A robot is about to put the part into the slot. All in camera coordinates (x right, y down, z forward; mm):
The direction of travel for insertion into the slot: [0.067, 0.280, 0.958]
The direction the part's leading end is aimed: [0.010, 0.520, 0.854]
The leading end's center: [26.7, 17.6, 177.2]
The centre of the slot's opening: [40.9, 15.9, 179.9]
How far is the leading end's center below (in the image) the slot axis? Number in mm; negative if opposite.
2.3
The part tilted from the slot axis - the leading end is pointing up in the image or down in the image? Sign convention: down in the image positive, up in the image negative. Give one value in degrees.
15
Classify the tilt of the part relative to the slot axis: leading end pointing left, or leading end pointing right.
left
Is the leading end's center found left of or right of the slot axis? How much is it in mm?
14.0 mm left
